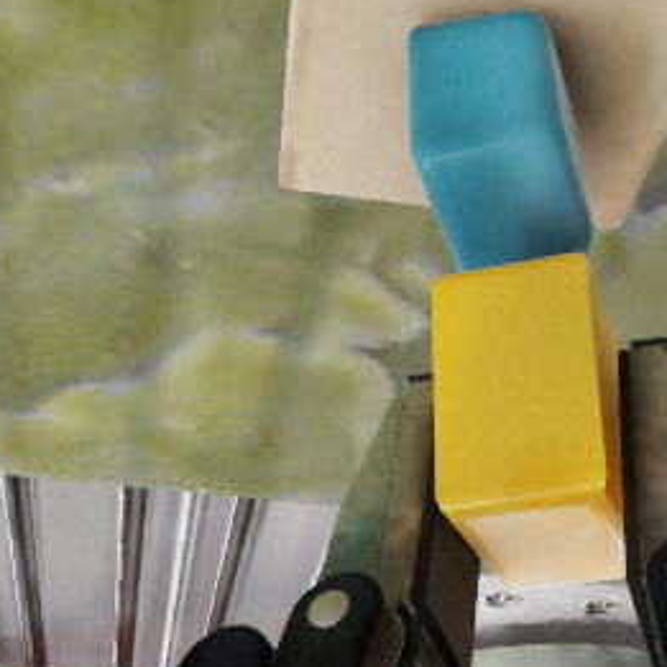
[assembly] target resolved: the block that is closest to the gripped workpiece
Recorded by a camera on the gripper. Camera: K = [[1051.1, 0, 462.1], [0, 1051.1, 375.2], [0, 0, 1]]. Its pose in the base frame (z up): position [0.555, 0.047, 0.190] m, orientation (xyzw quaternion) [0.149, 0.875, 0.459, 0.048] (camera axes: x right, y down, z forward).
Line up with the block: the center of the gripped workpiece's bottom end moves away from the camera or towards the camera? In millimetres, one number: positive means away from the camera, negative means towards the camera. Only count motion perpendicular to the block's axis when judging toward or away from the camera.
-5.2
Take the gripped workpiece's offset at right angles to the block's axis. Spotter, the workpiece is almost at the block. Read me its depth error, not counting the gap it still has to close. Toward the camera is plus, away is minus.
-5.2 mm
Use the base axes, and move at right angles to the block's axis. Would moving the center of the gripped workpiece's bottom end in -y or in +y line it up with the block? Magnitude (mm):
-y, 5.4 mm
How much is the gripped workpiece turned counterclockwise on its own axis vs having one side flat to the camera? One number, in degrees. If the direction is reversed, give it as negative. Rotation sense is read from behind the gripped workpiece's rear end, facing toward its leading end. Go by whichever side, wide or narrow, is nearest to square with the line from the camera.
11
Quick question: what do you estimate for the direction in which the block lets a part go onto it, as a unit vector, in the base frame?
[0.00, 0.00, -1.00]
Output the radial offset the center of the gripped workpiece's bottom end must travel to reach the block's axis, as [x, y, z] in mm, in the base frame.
[0.4, -5.4, 0.0]
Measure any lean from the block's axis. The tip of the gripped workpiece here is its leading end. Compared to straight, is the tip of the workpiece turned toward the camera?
Yes
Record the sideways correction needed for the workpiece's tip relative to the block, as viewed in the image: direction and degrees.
Left, 2°
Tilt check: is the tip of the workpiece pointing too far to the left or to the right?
right
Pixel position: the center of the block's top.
[512, 226]
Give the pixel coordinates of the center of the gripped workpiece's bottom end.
[533, 324]
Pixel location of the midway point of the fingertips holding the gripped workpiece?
[549, 395]
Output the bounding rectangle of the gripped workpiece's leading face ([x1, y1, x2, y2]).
[426, 243, 625, 388]
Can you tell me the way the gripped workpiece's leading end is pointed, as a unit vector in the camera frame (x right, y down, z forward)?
[-0.03, -0.89, 0.46]
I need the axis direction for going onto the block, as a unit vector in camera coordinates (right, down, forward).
[-0.05, -0.82, 0.57]
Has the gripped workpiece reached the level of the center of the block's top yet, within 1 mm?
no
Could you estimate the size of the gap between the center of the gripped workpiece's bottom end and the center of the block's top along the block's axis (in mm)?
13.1 mm
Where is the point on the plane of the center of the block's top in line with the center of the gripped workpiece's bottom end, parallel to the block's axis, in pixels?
[525, 250]
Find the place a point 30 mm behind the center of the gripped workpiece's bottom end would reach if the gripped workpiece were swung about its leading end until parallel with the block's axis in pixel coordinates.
[556, 526]
